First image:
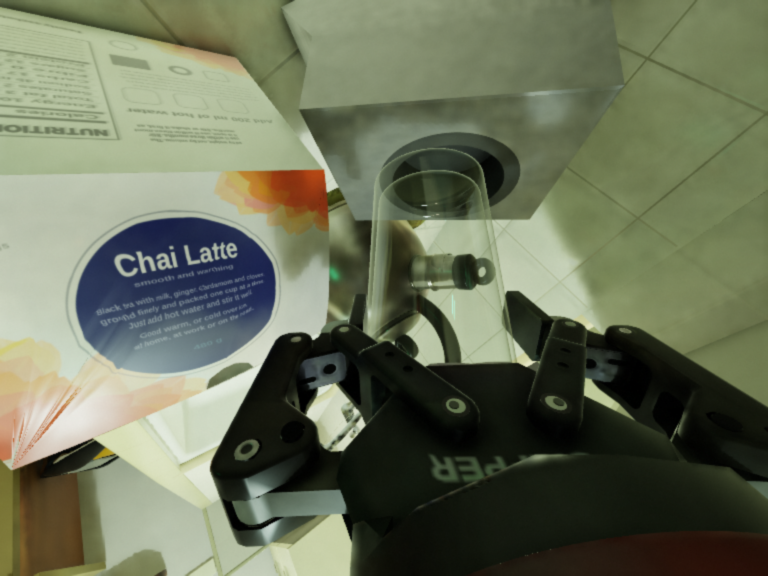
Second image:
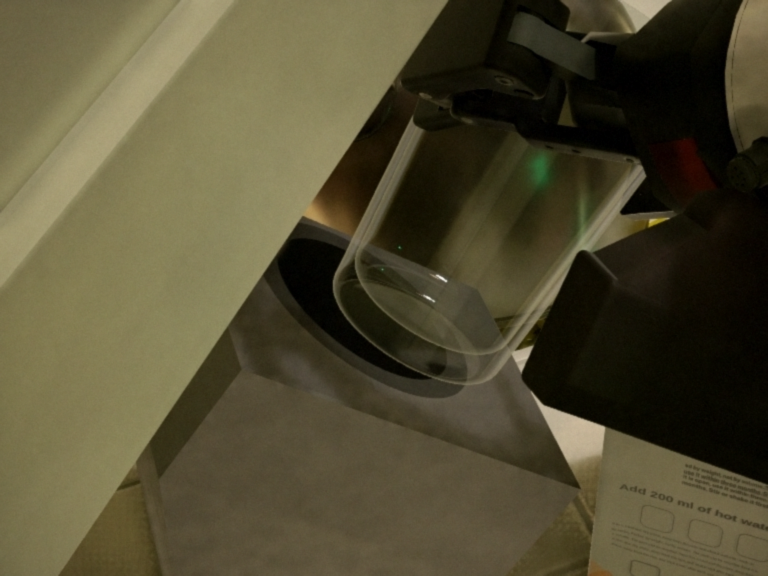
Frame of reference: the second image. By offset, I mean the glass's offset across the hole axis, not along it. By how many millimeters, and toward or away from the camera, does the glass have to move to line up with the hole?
4.2 mm away from the camera.
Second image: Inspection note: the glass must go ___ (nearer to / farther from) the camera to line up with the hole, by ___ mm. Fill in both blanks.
Farther from, 4.2 mm
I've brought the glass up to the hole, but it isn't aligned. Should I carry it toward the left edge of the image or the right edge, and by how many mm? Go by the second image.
The left edge, 19.2 mm
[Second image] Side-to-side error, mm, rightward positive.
19.2 mm
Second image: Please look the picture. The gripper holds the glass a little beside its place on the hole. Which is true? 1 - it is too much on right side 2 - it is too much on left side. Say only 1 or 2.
1
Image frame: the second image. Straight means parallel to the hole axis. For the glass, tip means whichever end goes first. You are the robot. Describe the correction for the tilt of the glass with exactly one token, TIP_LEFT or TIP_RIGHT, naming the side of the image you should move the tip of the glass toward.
TIP_LEFT
